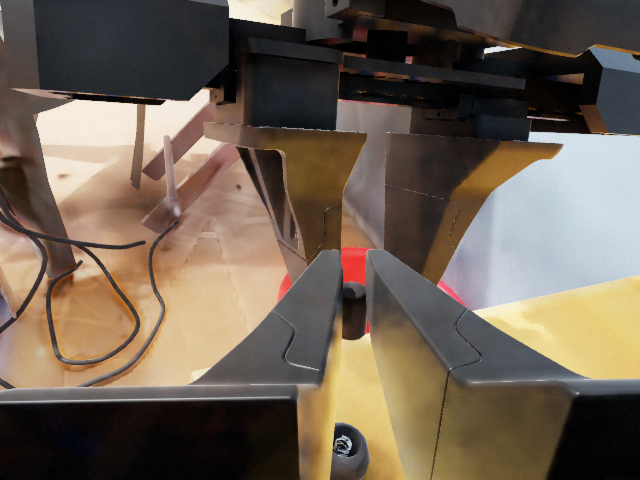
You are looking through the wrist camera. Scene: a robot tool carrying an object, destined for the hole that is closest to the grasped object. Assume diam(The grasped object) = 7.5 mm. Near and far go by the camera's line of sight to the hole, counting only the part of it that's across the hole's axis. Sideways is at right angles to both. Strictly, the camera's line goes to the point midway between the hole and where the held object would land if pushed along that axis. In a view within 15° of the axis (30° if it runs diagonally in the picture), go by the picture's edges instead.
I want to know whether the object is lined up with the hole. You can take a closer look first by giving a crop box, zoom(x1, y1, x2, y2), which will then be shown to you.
zoom(230, 210, 480, 460)
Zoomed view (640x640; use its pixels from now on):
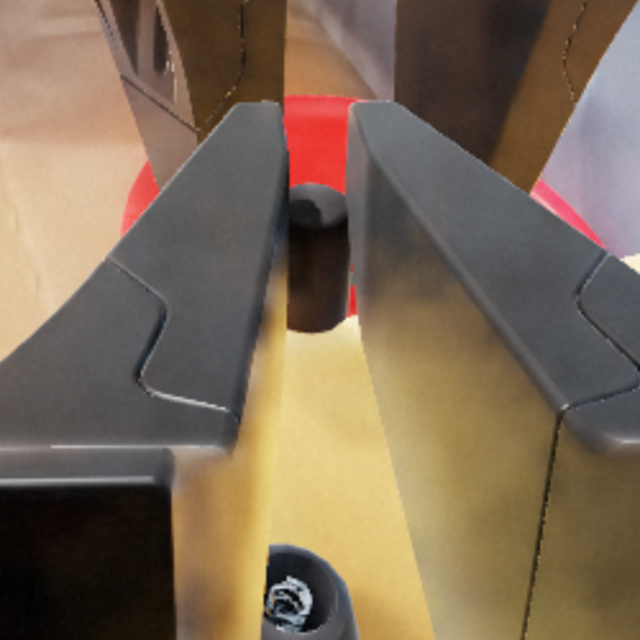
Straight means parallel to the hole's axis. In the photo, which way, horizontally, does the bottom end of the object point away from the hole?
Right
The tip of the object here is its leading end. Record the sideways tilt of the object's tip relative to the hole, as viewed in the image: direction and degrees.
Right, 14°
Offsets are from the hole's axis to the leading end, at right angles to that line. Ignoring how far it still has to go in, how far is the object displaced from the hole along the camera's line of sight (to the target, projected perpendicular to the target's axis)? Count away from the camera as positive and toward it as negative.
+5.1 mm
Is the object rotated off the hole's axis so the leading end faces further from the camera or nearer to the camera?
Nearer
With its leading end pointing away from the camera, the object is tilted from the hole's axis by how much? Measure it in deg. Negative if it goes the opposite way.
-3
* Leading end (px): x=309, y=310
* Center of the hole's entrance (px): x=294, y=591
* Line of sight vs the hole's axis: 34°
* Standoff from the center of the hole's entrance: 35.7 mm
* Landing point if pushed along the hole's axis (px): x=234, y=521
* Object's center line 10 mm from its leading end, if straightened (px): x=334, y=237
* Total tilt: 14°
